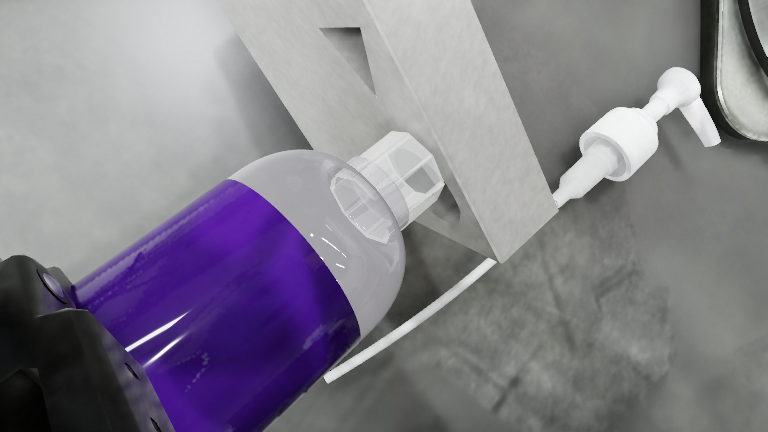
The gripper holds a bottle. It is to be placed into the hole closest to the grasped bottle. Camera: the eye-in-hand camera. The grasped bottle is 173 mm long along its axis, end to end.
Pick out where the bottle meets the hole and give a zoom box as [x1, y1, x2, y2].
[100, 2, 530, 432]
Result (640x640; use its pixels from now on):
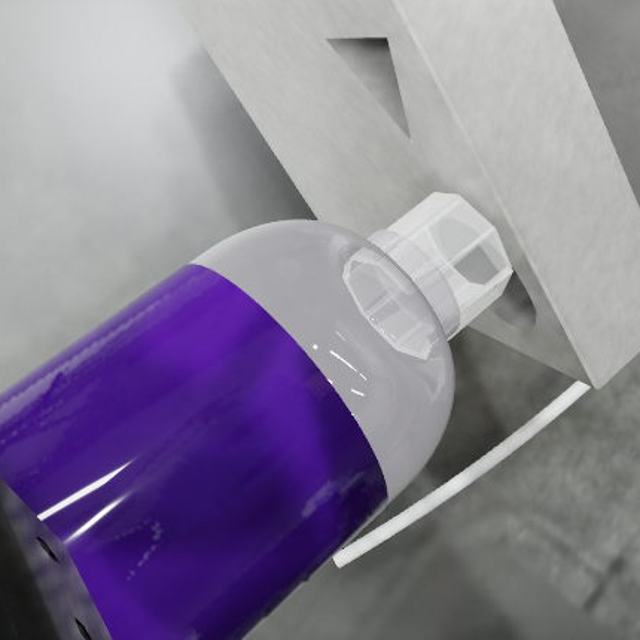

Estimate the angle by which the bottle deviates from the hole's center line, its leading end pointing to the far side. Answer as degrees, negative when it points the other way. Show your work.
If it were straight, the bottle would be seen about 71° from end-on
It's seen about 60° from end-on
Its tail end leans 71 - 60 = 11° to the near side, so its leading end points to the far side
=> 11

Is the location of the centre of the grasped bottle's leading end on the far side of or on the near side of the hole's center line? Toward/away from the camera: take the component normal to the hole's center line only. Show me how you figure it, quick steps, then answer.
Leading end at [464, 243], hole at [486, 274]
Gap along the axis ≈ 3.0 mm
Pushed straight in, it lands at [477, 233]
Its miss has a component of 20.4 px to the near side
Scale that way ≈ 1.88 px/mm
Offset = 20.4 / 1.88 = 10.9 mm
=> near side

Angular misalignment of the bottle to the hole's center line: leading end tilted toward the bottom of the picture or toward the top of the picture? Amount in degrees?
0°

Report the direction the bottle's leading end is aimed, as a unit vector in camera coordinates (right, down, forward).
[0.70, -0.58, 0.42]

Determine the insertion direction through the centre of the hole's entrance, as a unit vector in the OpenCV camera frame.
[0.74, -0.63, 0.24]
